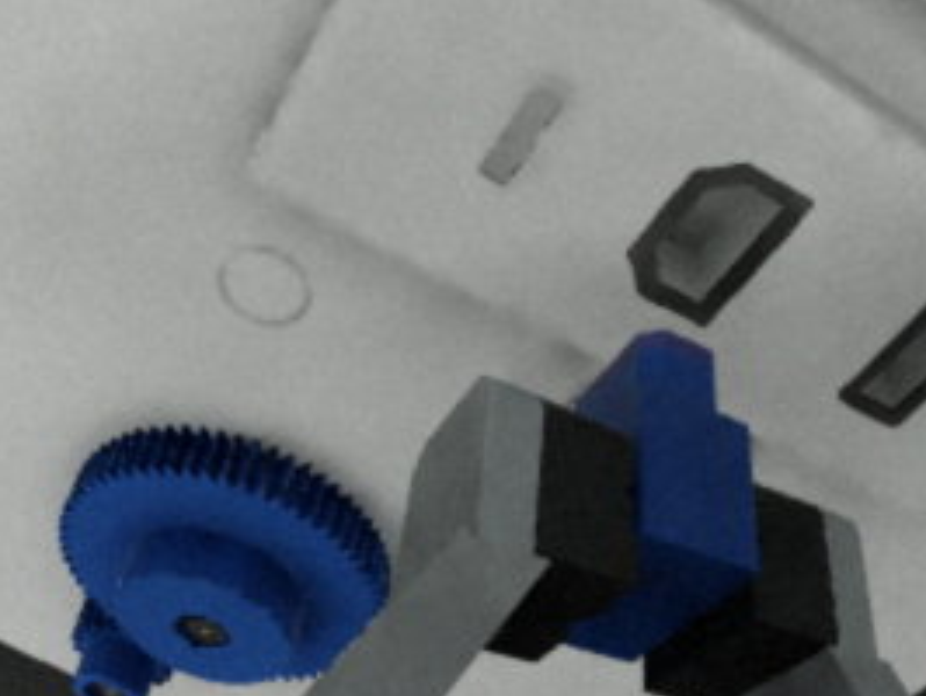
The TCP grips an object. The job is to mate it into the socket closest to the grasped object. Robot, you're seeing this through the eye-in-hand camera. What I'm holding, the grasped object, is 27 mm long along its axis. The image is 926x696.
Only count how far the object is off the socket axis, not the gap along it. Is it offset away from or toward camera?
Toward
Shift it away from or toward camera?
Away
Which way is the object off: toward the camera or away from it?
Toward the camera, 1.0 mm.
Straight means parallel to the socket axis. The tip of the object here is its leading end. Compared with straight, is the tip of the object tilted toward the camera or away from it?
The tip is tilted 7° toward the camera.
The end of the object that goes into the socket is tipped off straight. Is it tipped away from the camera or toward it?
toward
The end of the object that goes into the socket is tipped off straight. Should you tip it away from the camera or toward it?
away
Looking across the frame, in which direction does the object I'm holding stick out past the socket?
To the left.
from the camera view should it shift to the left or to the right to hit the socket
to the right
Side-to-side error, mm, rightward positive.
-9.3 mm
